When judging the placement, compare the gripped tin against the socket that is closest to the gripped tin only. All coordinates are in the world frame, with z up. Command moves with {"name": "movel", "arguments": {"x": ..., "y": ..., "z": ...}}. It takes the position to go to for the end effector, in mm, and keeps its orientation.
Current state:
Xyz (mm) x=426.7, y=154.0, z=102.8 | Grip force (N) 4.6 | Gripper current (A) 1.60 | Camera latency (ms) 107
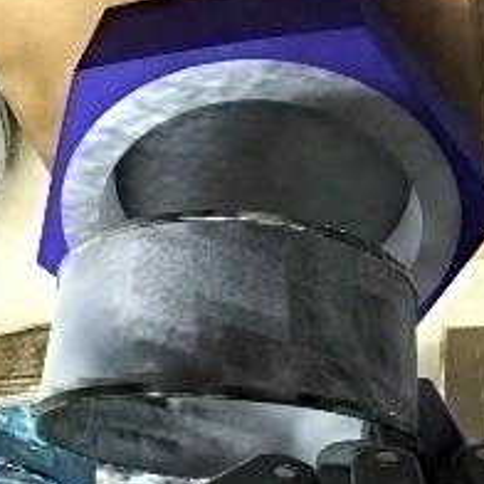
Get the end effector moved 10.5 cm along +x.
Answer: {"name": "movel", "arguments": {"x": 531.7, "y": 154.0, "z": 102.8}}
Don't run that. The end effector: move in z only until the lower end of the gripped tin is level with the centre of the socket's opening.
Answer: {"name": "movel", "arguments": {"x": 426.7, "y": 154.0, "z": 75.7}}
